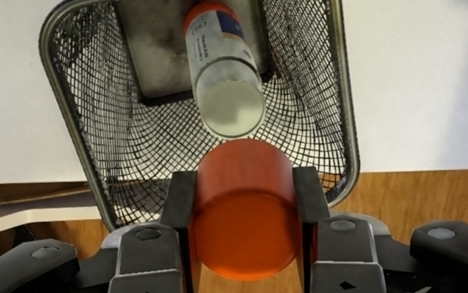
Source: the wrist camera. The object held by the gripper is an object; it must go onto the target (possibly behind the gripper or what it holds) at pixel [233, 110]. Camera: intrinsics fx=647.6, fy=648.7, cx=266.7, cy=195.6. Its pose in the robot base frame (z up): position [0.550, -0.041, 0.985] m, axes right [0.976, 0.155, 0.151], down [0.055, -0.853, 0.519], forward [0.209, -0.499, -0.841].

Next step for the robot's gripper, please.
Tilt the object's tail end 5.9° right, pivoting on its leading end. Shift the object 0.18 cm right and 0.82 cm to the far side. Then guide it straight on.

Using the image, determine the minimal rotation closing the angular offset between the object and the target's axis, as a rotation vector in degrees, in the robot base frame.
[-2, 6, 0]

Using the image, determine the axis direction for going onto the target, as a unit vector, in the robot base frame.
[0.00, 0.00, -1.00]

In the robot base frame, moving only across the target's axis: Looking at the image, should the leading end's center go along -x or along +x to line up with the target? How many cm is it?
+x, 0.46 cm
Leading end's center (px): (245, 183)
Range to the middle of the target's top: 23.6 cm
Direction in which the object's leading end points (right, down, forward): [-0.05, -0.53, 0.84]
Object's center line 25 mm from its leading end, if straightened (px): (258, 236)
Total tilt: 5.9°
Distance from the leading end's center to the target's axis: 0.84 cm
